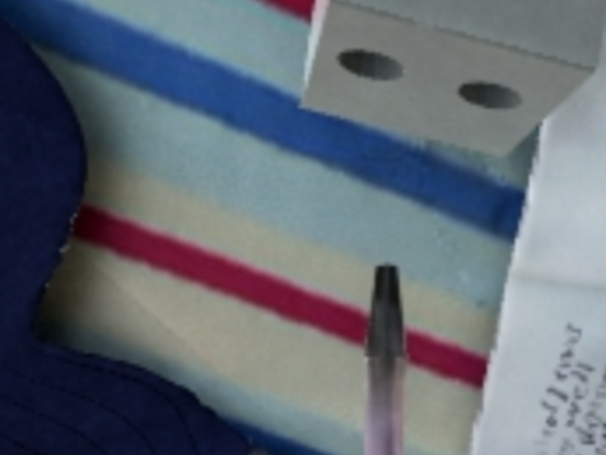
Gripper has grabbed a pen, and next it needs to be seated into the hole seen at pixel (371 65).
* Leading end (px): [386, 260]
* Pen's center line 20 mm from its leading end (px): [385, 374]
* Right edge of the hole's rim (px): [405, 72]
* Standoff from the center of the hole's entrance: 29.3 mm
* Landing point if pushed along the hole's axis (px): [414, 88]
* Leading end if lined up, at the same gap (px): [344, 245]
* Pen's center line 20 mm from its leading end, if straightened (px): [368, 373]
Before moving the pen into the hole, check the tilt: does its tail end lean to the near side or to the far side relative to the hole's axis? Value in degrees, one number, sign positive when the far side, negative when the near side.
2.3
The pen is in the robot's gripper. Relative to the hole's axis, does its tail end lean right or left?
Right
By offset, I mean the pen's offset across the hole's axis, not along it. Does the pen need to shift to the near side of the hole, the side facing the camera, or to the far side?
near
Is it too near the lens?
No
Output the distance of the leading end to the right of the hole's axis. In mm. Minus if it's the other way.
7.8
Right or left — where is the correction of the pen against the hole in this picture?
Left
